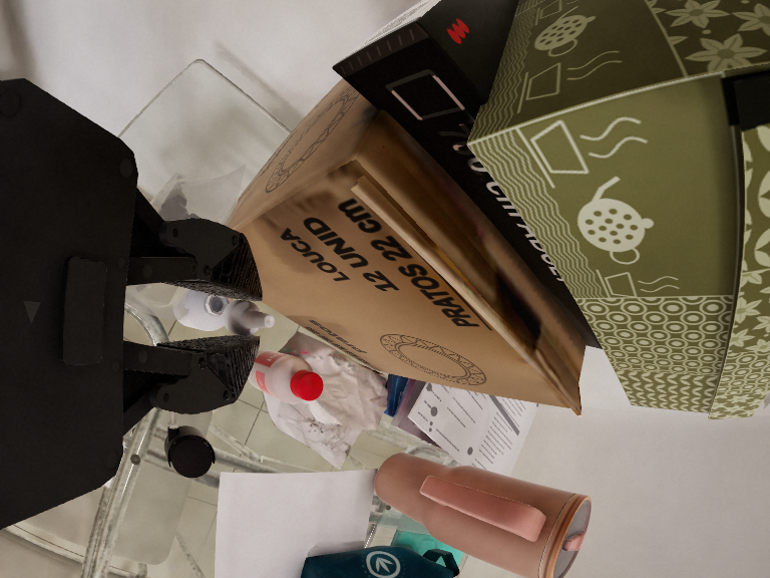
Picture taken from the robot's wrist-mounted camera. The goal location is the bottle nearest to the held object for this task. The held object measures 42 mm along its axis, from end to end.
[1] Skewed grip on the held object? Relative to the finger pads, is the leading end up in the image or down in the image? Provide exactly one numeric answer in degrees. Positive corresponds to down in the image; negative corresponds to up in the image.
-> 0

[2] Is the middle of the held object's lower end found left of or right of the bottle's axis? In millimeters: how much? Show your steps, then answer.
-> Leading end at [237, 317], bottle at [219, 303]
Gap along the axis ≈ 35.1 mm
Pushed straight on, it lands at [222, 316]
Its miss has a component of 3.9 px right
Scale that way ≈ 1.44 px/mm
Offset = 3.9 / 1.44 = 2.7 mm
Final answer: right, 2.7 mm

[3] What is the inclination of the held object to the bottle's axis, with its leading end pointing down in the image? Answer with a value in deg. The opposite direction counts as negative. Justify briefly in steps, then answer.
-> Leading end at [237, 317]
30 mm back along its center line: [259, 319]
If it were straight, that would be at [254, 317]
The difference has a component of 2.0 px down in the image
At about 2.03 px/mm, that's 2.0 / 2.03 = 1.0 mm
Its back end leans asin(1.0 / 30) = 2° that way, so its leading end points up in the image
Final answer: -2

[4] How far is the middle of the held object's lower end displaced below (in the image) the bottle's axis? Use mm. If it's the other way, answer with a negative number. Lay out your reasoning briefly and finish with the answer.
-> Leading end at [237, 317], bottle at [219, 303]
Gap along the axis ≈ 35.1 mm
Pushed straight on, it lands at [222, 316]
Its miss has a component of 12.6 px down in the image
Scale that way ≈ 1.53 px/mm
Offset = 12.6 / 1.53 = 8.2 mm
Final answer: 8.2

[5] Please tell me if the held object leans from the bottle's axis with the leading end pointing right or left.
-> left

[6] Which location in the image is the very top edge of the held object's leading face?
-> [238, 299]

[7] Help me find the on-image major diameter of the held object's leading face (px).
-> 34 px

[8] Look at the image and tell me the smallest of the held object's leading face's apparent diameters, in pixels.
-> 31 px

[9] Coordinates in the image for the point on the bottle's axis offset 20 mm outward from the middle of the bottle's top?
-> [226, 303]

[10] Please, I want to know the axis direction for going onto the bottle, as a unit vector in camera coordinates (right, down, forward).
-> [-0.65, 0.06, 0.76]

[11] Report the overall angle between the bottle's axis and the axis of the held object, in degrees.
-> 5°

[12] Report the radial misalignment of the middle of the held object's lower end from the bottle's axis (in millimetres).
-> 8.6 mm
